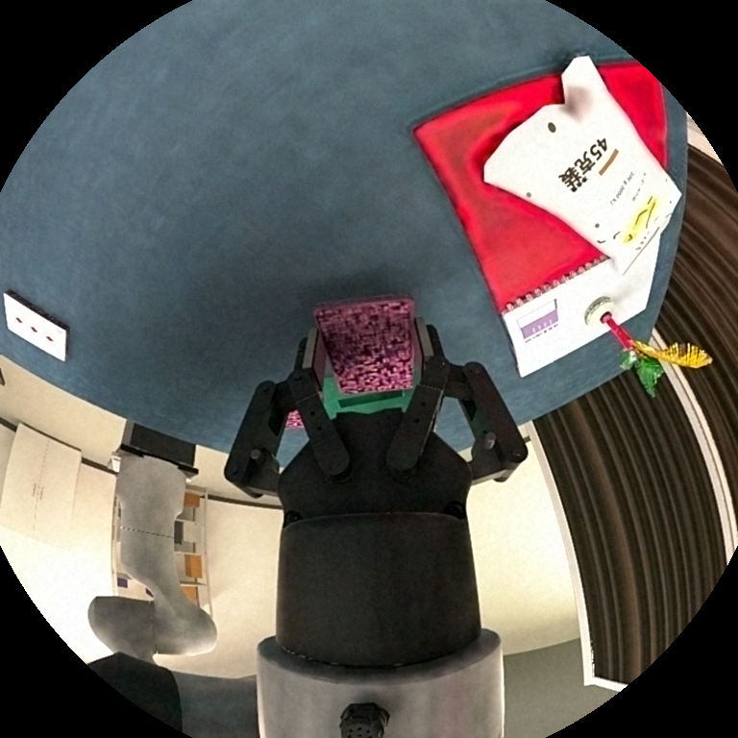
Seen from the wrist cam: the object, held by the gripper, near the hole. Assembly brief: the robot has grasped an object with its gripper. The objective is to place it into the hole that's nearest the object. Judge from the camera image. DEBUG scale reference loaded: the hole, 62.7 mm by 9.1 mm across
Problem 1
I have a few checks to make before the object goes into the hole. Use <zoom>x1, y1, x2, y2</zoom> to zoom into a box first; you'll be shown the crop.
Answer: <zoom>280, 240, 510, 470</zoom>
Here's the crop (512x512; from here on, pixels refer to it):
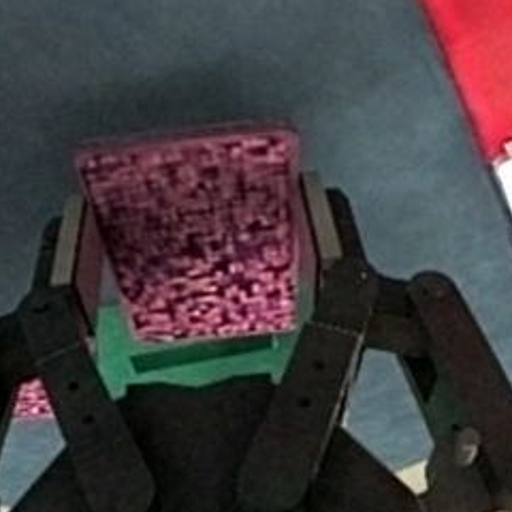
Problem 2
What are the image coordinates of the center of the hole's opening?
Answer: (202, 352)
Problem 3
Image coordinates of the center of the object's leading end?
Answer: (214, 331)
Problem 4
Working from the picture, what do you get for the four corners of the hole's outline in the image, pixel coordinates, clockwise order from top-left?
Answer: (128, 356), (273, 329), (277, 347), (130, 375)
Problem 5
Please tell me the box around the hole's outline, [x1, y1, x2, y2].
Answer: [128, 329, 277, 375]
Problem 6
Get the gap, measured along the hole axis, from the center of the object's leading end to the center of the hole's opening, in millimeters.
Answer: 31.9 mm
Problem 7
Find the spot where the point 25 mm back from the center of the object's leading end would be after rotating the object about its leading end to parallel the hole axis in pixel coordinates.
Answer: (208, 292)
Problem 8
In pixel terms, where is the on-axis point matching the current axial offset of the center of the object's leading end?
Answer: (193, 311)
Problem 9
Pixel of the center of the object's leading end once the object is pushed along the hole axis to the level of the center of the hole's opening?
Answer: (221, 370)
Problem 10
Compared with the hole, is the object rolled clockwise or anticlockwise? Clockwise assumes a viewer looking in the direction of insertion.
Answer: clockwise
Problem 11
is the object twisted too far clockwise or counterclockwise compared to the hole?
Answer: clockwise
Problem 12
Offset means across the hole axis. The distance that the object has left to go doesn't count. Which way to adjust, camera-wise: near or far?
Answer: Far.
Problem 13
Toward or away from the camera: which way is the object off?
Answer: Toward the camera
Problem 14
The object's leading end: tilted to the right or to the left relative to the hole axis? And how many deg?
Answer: left, 1 deg
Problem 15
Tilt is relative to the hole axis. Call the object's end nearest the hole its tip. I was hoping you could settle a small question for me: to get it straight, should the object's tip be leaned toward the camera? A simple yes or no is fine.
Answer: No
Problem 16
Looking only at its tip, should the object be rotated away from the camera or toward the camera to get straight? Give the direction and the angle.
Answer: Away from the camera, 4°
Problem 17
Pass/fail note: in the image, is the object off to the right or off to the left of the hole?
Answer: Off to the right
